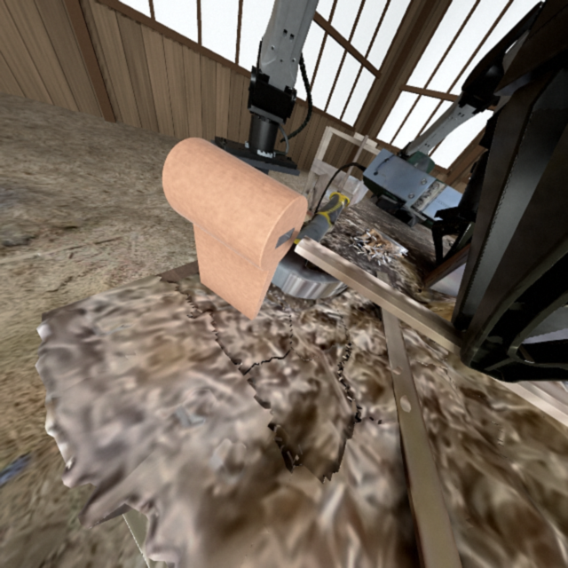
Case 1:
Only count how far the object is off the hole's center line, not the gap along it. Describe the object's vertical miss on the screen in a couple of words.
Too far up

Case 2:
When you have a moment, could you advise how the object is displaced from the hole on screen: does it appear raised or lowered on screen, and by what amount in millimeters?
Raised, 1.5 mm
